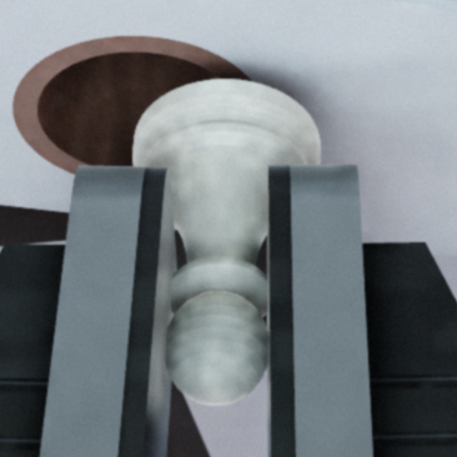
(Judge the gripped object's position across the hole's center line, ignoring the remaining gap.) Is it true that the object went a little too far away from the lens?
No
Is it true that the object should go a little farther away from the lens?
Yes
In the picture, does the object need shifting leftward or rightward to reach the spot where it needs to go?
It needs shifting leftward.
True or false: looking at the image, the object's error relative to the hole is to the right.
True
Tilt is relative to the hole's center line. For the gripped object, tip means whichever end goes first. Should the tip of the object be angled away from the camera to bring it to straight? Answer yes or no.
no
